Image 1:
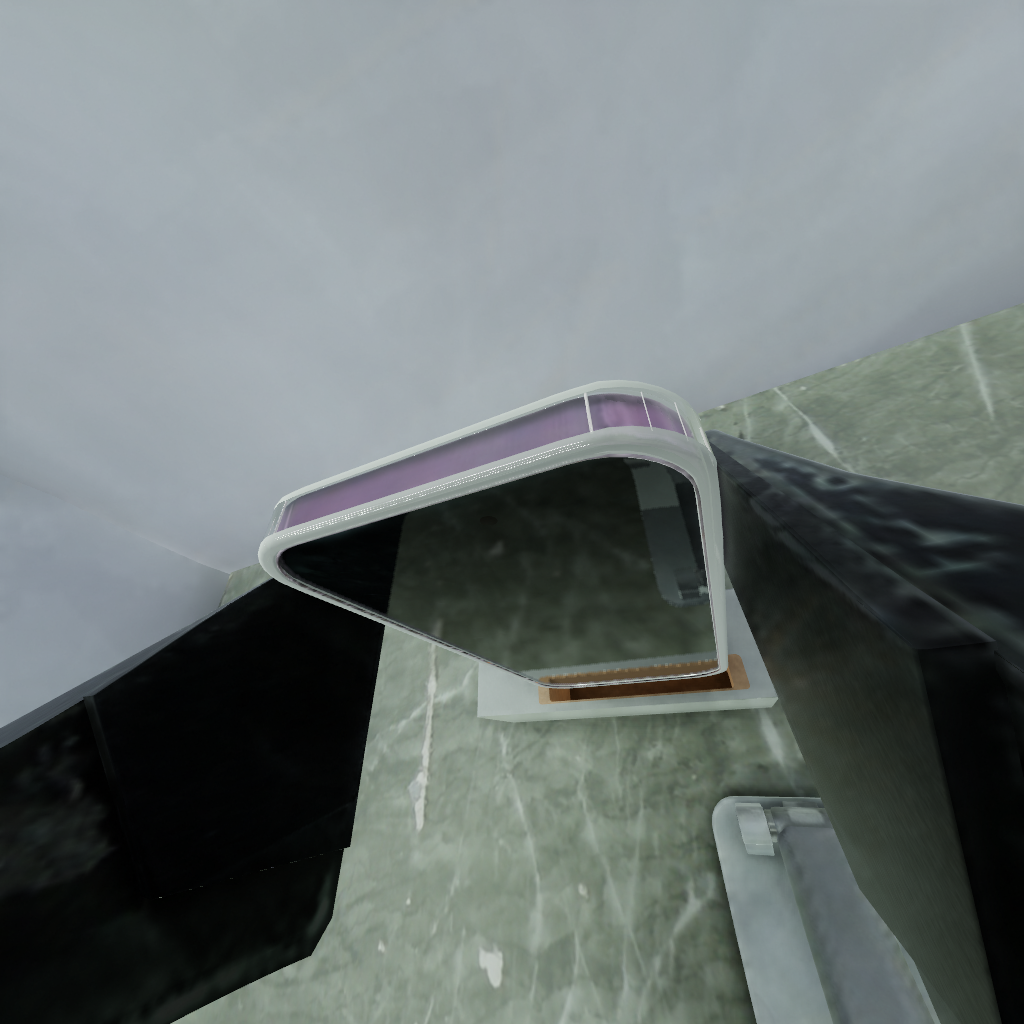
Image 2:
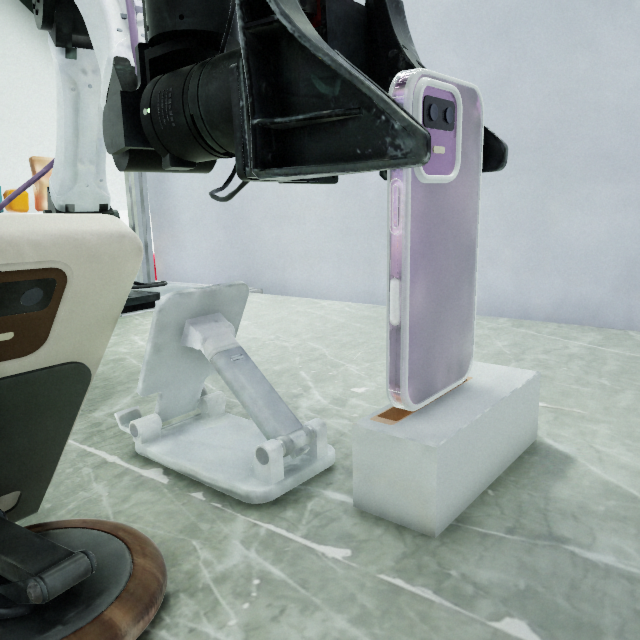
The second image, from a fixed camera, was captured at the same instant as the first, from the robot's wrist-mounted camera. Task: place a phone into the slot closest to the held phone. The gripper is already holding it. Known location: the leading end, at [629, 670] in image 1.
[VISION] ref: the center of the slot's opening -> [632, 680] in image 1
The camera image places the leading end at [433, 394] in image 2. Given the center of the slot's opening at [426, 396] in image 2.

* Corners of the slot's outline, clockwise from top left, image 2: [376, 416], [449, 376], [468, 379], [397, 421]
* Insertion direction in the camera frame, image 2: [0.02, 0.98, 0.20]
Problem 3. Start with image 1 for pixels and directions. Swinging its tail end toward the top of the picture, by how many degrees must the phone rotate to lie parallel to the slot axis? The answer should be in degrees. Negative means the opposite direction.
-1
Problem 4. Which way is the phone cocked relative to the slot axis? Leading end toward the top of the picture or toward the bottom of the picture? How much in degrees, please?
1° down
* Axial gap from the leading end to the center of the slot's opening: 1.8 mm
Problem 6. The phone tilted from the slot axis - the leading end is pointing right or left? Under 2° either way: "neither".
neither
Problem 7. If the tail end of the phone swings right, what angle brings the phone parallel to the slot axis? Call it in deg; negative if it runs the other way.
-1
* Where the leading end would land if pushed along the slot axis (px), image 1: [629, 671]
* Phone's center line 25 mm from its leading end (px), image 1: [616, 659]
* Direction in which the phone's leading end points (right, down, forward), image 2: [0.02, 0.98, 0.22]
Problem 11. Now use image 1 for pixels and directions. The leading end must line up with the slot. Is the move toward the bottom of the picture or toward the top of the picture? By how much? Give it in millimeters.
3.8 mm down
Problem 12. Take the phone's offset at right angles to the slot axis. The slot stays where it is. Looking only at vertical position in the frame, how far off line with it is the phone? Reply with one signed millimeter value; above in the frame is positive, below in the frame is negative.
+3.8 mm
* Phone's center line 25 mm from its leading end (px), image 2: [434, 347]
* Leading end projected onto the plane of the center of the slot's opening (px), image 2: [433, 397]
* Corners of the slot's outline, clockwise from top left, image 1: [548, 675], [725, 657], [734, 687], [549, 701]
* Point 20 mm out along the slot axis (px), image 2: [426, 359]
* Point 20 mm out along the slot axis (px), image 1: [621, 673]
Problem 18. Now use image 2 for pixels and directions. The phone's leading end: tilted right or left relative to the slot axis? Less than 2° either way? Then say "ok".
ok
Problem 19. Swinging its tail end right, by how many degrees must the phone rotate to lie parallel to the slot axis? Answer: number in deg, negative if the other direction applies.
0
